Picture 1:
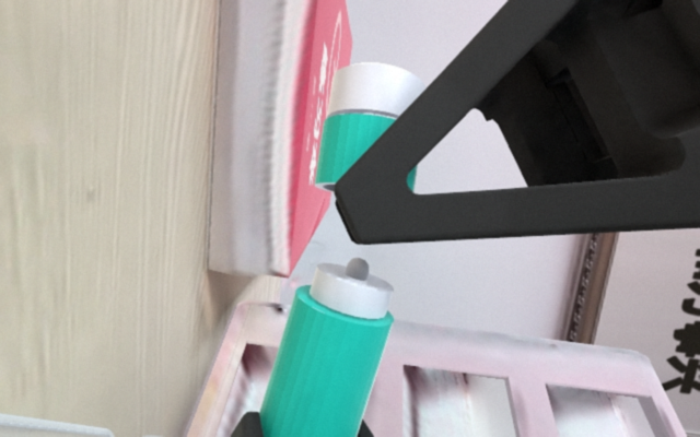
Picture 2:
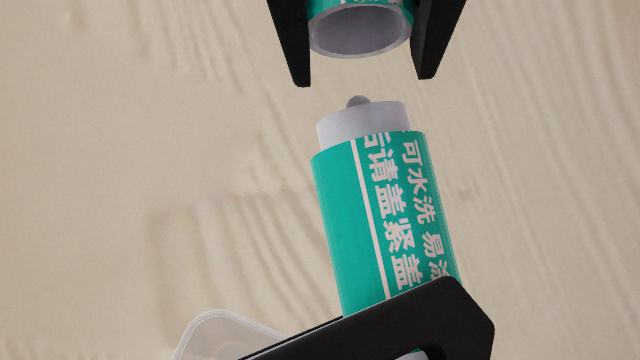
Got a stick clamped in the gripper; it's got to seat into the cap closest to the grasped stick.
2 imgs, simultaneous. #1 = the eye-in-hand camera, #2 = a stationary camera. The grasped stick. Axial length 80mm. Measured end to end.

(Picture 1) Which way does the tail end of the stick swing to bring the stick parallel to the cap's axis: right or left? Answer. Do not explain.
right
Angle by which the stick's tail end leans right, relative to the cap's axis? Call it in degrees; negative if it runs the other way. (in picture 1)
-9
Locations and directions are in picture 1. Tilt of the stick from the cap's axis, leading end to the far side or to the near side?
near side
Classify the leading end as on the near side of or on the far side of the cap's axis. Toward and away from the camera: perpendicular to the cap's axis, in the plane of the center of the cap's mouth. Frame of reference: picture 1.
near side
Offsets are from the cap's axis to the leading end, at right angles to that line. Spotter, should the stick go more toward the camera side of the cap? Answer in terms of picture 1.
No
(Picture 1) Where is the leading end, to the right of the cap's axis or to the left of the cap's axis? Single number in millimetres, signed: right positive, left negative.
1.6
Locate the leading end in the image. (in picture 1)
(360, 258)
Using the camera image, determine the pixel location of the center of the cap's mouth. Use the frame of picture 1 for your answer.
(363, 192)
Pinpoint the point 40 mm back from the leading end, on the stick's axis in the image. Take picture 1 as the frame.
(314, 407)
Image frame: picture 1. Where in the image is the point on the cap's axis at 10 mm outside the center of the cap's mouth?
(358, 230)
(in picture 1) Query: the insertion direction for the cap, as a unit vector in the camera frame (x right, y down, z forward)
[0.14, -0.99, 0.06]
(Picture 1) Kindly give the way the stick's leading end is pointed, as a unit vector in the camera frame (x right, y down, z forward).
[0.29, -0.95, -0.07]
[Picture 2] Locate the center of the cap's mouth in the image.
(358, 31)
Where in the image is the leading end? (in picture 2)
(356, 95)
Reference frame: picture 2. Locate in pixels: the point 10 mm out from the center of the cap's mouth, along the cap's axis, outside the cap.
(363, 71)
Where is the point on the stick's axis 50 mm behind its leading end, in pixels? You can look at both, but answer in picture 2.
(409, 326)
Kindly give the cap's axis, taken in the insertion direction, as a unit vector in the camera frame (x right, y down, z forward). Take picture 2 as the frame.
[-0.08, -0.93, 0.35]
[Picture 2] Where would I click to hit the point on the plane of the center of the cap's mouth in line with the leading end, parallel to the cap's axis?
(349, 28)
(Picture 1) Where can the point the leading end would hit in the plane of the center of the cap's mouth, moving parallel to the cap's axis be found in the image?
(370, 191)
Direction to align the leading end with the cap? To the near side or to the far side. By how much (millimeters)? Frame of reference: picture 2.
far side, 1.7 mm
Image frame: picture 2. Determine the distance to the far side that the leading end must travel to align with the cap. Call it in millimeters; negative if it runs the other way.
1.7
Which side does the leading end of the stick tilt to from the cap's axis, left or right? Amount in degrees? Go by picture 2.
left, 6 degrees
